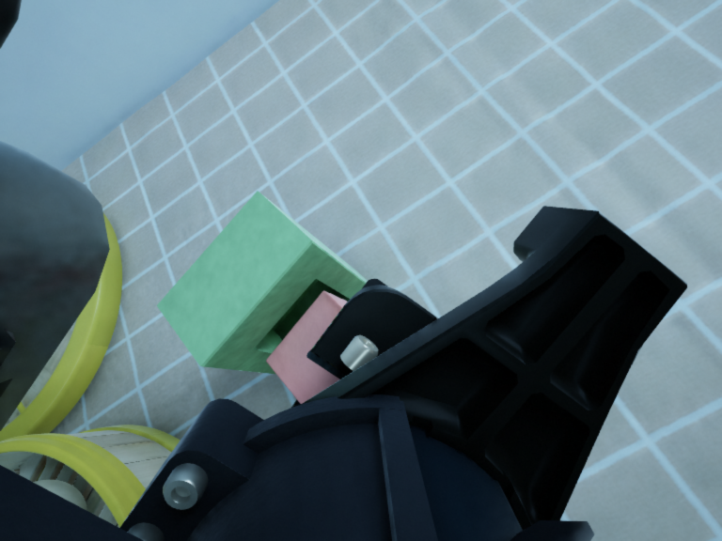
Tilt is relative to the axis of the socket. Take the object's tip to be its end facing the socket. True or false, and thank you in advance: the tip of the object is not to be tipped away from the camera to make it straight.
True
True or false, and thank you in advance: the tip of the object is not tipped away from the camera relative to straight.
False
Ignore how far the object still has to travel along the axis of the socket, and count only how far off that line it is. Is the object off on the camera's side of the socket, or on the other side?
the camera's side
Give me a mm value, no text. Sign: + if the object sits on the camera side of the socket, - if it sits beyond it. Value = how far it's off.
1.7
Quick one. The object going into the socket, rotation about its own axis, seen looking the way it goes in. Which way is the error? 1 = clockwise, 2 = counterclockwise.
2
